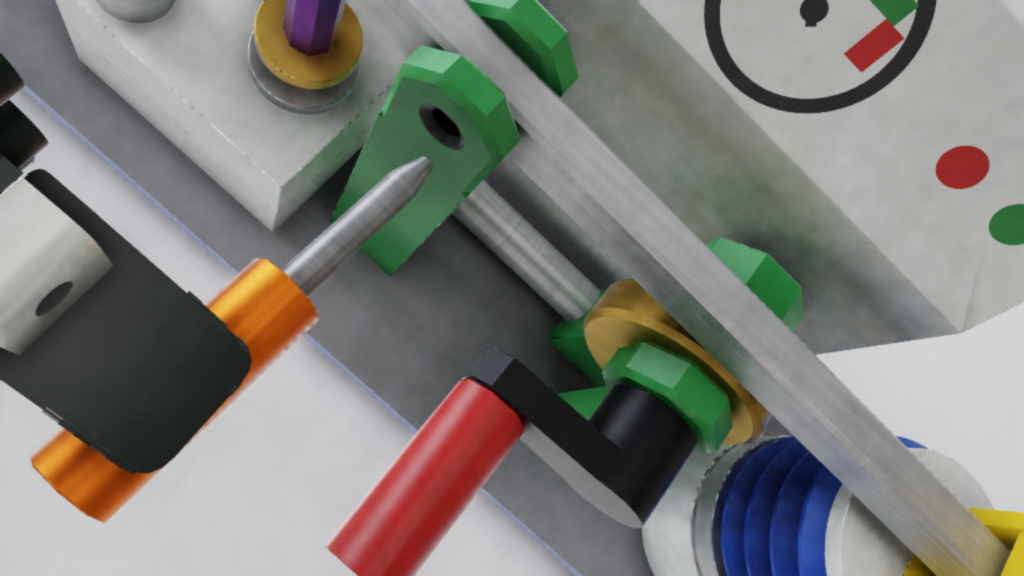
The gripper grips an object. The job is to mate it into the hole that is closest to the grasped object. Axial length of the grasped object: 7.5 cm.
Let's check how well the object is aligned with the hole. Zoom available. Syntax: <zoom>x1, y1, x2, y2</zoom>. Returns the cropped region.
<zoom>300, 80, 540, 320</zoom>
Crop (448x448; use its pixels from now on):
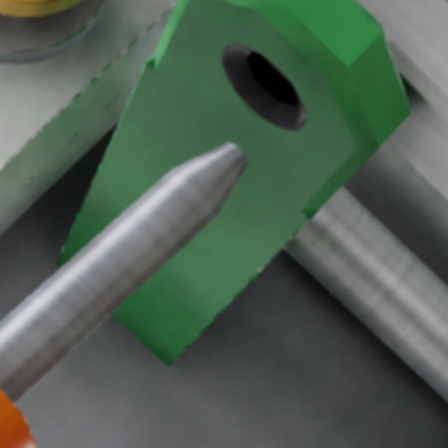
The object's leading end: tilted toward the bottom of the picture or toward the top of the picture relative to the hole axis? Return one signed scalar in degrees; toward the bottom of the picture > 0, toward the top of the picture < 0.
3
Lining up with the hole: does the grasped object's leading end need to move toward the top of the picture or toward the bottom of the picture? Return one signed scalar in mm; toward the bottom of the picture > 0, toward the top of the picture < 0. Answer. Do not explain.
-2.6
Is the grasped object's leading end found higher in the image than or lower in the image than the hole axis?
Lower
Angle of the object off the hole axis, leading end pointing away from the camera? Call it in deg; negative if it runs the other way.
1
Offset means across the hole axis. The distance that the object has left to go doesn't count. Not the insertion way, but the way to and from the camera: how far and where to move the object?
1.0 mm farther from the camera
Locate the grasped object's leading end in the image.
x=237, y=154
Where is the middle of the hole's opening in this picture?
x=263, y=88
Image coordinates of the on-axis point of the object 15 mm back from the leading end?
x=126, y=255
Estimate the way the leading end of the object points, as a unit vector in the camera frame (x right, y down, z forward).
[0.63, -0.67, 0.39]
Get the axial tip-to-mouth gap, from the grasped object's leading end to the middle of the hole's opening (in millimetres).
7.4 mm
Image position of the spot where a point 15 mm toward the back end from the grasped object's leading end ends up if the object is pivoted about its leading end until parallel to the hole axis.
x=130, y=261
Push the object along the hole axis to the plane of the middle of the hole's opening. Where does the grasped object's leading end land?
x=286, y=104
